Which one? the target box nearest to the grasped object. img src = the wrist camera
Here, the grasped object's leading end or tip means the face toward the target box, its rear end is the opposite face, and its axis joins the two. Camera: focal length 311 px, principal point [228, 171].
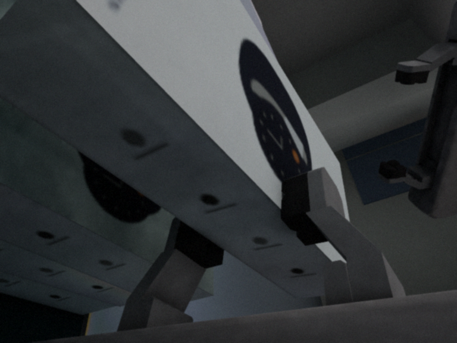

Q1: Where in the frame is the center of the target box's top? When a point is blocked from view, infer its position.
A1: [126, 166]
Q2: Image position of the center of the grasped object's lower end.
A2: [213, 152]
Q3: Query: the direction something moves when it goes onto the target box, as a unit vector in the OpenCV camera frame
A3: [-0.87, 0.35, 0.34]
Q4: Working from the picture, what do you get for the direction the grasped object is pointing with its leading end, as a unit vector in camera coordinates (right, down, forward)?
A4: [-0.82, 0.29, 0.49]
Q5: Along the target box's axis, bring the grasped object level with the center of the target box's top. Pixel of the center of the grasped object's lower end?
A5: [137, 186]
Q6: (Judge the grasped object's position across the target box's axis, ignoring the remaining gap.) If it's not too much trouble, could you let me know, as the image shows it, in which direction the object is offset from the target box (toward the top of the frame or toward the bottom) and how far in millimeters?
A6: Toward the bottom of the frame, 10.7 mm
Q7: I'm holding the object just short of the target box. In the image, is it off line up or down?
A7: down
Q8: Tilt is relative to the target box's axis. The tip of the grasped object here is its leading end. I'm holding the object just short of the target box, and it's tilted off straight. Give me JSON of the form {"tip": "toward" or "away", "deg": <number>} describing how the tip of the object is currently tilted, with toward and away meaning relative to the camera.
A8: {"tip": "away", "deg": 9.7}
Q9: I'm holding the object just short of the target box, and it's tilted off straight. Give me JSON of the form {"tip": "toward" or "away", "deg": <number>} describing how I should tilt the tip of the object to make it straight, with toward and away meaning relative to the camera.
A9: {"tip": "toward", "deg": 9.7}
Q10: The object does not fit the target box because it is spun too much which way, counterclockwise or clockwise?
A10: clockwise
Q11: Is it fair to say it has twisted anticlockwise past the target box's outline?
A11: No
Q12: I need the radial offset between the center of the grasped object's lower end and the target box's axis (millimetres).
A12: 10.7
